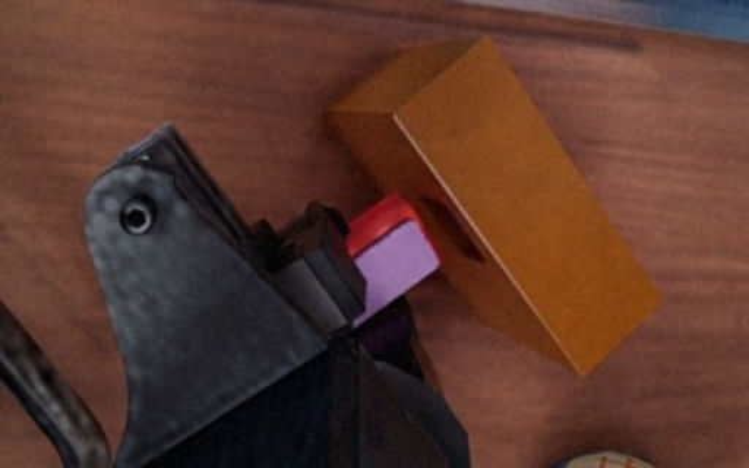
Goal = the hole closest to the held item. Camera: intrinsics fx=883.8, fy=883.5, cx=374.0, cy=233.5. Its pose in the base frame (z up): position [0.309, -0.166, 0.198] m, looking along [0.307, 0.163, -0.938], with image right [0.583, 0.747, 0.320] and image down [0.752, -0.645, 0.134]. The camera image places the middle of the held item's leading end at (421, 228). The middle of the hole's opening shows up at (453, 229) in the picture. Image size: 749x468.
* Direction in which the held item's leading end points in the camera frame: [0.81, -0.58, 0.08]
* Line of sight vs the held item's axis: 82.5 degrees
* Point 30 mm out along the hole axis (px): (342, 327)
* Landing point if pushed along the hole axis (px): (434, 216)
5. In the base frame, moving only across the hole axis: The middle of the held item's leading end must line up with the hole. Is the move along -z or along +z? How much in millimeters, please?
+z, 6.5 mm
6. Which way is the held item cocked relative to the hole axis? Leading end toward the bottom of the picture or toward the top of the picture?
Down
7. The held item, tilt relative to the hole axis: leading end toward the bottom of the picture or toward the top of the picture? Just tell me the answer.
Down
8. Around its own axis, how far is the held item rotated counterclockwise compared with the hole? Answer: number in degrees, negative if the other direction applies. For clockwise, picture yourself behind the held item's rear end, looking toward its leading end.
-13.6
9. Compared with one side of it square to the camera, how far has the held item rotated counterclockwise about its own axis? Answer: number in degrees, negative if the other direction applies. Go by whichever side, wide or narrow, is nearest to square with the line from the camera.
-32.7
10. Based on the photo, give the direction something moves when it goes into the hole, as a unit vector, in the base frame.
[0.00, 1.00, 0.00]
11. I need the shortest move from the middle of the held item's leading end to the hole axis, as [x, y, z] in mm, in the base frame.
[2.5, 0.0, 6.5]
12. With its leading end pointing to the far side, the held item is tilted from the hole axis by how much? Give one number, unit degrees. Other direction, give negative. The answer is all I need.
-4.3
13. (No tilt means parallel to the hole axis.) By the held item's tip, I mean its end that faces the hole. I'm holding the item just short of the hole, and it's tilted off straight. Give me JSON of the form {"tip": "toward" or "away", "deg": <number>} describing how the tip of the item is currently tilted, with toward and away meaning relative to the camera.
{"tip": "toward", "deg": 4.3}
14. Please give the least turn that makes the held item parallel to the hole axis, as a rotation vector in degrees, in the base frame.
[-6, 0, 3]
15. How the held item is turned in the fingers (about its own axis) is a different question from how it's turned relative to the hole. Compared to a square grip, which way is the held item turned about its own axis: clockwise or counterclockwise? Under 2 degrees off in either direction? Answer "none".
Clockwise
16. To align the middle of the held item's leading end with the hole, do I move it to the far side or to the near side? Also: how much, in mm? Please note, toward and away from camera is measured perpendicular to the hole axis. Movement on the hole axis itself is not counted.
Near side, 5.2 mm
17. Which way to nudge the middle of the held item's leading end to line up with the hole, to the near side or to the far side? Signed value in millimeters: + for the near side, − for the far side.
5.2
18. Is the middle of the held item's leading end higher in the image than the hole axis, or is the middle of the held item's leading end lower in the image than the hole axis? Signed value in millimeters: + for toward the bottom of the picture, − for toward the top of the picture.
-4.6
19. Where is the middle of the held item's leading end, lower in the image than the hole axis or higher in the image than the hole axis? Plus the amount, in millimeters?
Higher, 4.6 mm
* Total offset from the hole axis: 6.9 mm
